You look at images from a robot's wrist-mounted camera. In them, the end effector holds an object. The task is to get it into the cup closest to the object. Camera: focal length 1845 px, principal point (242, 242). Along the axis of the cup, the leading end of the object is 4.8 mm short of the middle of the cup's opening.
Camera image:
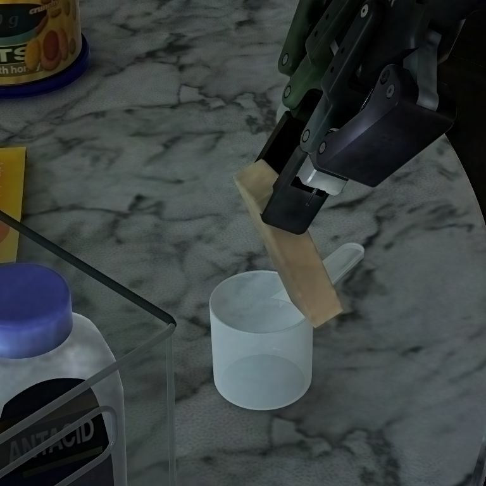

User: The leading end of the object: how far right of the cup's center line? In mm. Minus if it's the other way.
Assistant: 25.0
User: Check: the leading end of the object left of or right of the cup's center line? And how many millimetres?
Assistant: 25.0 mm right
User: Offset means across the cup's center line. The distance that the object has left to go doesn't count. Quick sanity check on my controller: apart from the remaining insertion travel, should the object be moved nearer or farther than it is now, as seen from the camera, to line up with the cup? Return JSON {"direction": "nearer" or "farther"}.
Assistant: {"direction": "farther"}
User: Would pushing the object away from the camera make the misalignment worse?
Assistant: No
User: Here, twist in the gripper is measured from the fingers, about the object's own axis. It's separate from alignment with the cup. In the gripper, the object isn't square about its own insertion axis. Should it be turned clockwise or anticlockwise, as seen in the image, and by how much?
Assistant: clockwise, 14°
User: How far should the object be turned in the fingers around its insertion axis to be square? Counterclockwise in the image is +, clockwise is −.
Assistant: -14°
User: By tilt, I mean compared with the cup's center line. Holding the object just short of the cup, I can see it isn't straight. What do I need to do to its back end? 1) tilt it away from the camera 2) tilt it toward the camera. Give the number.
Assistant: 1
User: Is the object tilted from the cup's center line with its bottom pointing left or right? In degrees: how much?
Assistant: 19 degrees right
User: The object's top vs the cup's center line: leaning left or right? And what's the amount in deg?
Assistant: 19 degrees left
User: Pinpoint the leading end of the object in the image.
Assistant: (317, 306)
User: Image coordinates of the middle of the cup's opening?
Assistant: (261, 301)
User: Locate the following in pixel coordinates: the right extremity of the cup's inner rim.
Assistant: (311, 300)
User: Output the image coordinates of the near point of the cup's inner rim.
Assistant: (261, 332)
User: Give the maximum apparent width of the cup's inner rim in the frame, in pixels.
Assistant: 99
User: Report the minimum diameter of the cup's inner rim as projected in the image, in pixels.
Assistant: 61
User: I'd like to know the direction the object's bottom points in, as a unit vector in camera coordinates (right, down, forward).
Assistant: [0.35, 0.72, 0.60]
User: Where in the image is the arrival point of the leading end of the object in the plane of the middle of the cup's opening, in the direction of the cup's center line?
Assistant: (317, 314)
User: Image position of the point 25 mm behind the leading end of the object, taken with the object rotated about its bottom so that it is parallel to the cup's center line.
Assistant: (317, 260)
